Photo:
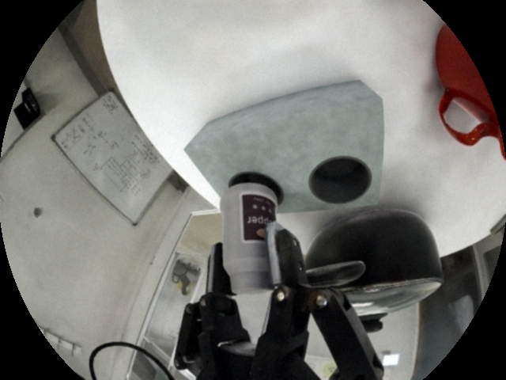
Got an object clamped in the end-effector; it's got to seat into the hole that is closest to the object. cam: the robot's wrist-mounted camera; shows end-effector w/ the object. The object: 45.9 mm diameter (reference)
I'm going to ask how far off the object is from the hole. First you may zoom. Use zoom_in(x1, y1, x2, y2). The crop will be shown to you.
zoom_in(120, 110, 350, 340)
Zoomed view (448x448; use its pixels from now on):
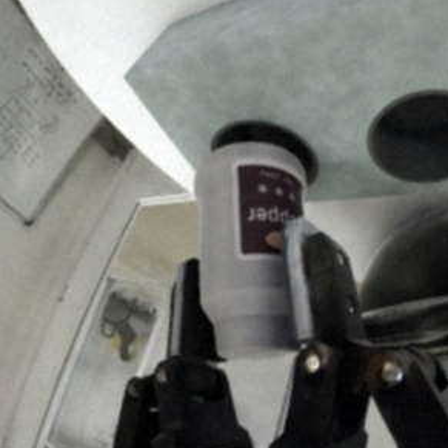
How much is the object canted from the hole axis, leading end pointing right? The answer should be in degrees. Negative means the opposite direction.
-15.7
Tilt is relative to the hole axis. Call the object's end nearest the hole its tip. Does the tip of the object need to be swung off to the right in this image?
Yes.
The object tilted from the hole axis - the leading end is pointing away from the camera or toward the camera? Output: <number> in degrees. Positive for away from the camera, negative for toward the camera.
3.3
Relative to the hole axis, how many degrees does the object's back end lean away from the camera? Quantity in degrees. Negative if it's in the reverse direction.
-3.3
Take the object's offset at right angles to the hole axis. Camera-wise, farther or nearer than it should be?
Nearer
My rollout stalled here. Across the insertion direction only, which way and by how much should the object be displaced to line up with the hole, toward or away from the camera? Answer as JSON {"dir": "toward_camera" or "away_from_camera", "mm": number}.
{"dir": "away_from_camera", "mm": 6.7}
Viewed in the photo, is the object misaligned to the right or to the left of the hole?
Left
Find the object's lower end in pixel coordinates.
(249, 178)
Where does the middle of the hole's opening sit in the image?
(263, 162)
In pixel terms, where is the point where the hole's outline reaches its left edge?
(214, 146)
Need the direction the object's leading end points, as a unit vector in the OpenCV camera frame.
[-0.04, -0.75, 0.66]
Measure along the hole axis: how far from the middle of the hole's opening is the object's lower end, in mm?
15.9 mm
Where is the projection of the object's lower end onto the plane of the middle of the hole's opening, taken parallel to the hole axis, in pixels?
(259, 150)
